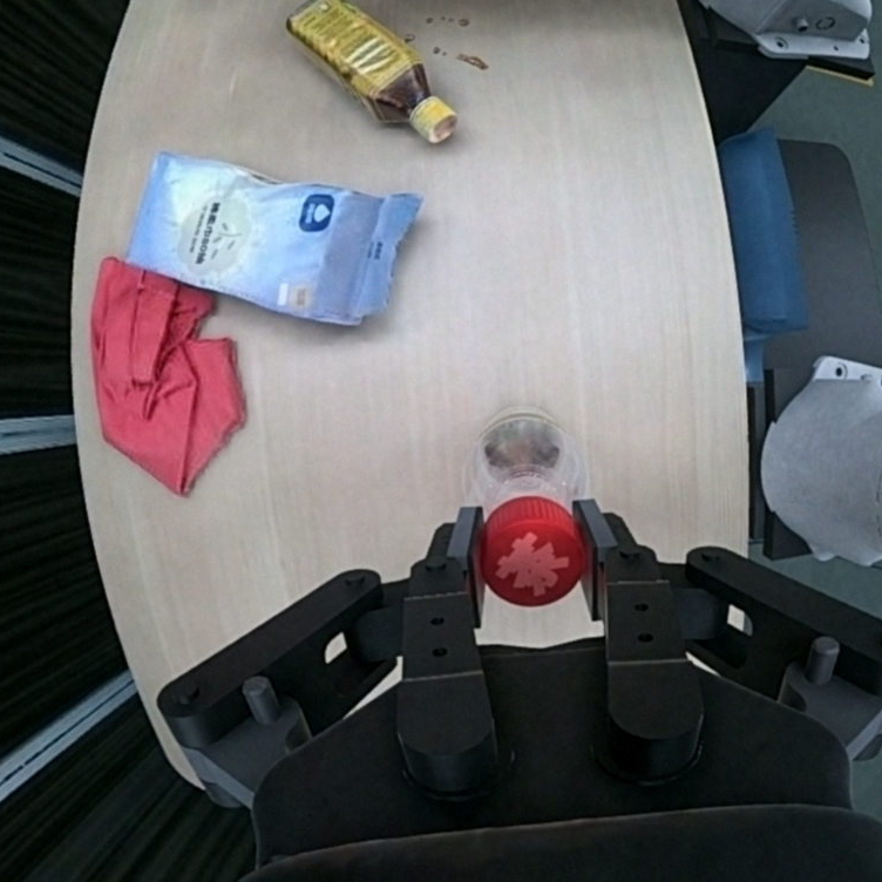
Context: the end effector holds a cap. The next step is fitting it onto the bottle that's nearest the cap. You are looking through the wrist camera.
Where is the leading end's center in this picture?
(529, 540)

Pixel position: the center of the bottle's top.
(528, 516)

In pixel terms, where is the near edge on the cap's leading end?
(527, 495)

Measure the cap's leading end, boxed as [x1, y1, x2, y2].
[481, 495, 578, 581]

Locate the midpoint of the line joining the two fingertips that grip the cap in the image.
(529, 540)

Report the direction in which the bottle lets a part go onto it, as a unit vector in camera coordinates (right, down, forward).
[0.00, -0.06, 1.00]

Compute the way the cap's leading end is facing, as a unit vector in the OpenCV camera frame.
[-0.02, -0.20, 0.98]

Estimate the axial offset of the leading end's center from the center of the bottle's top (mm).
26.9 mm

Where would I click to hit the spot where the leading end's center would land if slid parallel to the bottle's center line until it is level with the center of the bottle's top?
(528, 517)

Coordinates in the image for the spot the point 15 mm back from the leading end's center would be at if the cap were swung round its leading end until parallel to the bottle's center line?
(531, 557)

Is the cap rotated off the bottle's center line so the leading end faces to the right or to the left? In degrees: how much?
Left, 0.6°

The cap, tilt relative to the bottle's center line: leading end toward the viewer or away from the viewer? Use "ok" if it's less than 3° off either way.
Toward

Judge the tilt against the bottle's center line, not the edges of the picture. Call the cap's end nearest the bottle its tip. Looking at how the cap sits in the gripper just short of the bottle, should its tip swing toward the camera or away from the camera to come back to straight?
Its tip should swing 8.7° away from the camera.

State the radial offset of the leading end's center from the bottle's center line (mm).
0.1 mm
